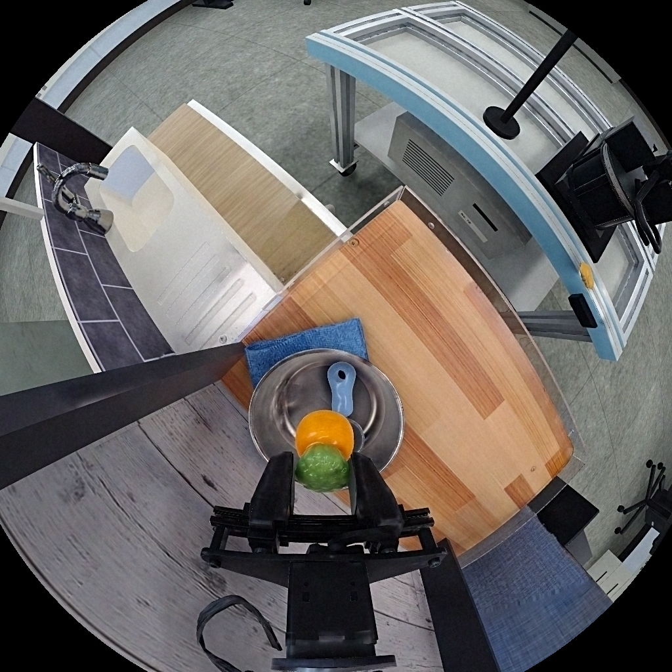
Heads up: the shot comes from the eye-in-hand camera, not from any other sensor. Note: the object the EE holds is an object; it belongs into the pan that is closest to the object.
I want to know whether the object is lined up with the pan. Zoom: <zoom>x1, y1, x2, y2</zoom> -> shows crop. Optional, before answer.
<zoom>160, 240, 460, 540</zoom>
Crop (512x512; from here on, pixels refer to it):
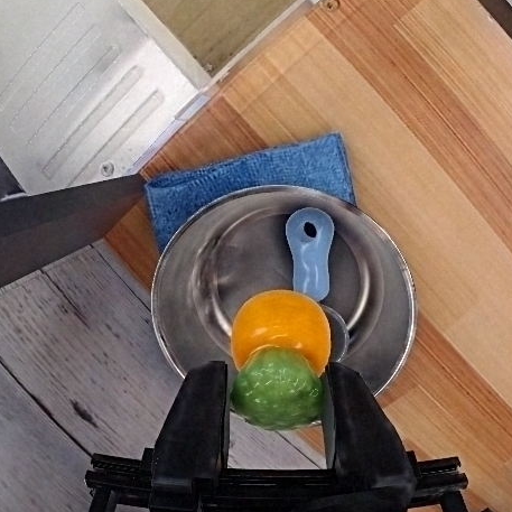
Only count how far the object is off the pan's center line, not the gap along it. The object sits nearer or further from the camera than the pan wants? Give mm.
Nearer, 1.0 mm.
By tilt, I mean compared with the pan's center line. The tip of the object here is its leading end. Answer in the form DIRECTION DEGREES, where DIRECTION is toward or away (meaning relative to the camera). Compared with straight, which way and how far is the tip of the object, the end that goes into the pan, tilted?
toward 13
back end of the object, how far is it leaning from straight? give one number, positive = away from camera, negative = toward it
+13°
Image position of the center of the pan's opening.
(282, 320)
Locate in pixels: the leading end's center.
(281, 323)
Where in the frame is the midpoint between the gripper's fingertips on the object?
(277, 386)
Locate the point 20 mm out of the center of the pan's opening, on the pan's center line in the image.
(278, 340)
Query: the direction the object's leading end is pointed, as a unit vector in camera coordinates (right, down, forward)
[-0.02, -0.30, 0.95]
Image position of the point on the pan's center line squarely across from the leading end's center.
(281, 325)
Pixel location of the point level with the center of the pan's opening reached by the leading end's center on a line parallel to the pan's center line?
(282, 317)
